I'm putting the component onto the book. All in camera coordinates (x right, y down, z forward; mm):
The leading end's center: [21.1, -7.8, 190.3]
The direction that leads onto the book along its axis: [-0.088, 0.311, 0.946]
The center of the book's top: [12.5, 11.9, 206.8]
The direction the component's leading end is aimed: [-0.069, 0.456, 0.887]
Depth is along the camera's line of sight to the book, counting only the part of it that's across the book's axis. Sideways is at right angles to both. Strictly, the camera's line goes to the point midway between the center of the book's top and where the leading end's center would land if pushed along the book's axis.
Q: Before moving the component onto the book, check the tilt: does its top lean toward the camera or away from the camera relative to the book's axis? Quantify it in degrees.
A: Away, 7°
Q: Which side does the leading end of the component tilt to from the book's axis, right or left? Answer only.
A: Right
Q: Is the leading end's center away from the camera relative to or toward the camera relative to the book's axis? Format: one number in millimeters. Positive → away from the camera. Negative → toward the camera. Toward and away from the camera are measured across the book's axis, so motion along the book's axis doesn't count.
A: 15.2
